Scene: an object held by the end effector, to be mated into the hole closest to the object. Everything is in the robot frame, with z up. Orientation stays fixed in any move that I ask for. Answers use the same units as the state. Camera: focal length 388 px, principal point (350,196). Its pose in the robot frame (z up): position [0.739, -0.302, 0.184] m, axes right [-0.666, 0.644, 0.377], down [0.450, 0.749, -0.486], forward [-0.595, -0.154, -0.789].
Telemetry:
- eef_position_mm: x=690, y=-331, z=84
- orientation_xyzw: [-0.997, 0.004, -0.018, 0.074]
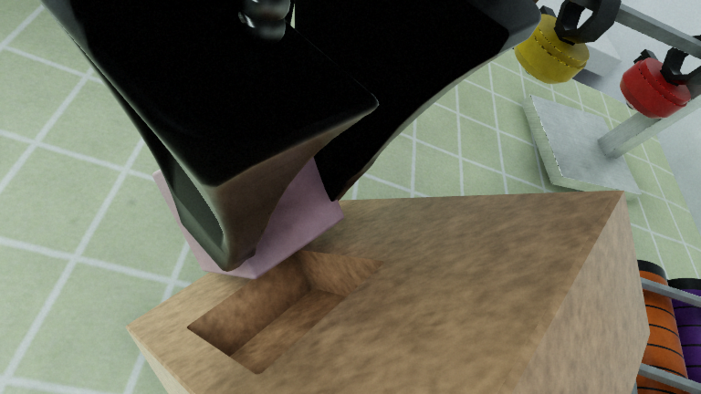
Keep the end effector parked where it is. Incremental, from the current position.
x=0, y=0, z=0
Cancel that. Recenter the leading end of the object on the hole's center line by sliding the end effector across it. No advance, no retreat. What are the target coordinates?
x=703, y=-320, z=102
